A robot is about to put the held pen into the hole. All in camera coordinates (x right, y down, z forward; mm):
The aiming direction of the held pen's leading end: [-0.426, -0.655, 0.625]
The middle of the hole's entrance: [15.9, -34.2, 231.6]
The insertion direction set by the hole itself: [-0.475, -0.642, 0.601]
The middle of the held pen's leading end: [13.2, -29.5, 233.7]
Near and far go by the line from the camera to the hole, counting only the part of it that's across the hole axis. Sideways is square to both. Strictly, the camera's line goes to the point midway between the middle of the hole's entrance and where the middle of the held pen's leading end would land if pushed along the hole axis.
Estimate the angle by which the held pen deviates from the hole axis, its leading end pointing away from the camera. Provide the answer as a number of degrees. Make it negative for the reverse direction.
2
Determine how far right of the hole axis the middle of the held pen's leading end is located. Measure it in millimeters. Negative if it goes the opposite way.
-5
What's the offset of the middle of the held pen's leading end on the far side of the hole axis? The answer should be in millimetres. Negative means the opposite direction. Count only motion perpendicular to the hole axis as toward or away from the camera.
2
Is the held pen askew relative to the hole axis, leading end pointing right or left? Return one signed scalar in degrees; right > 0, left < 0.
2
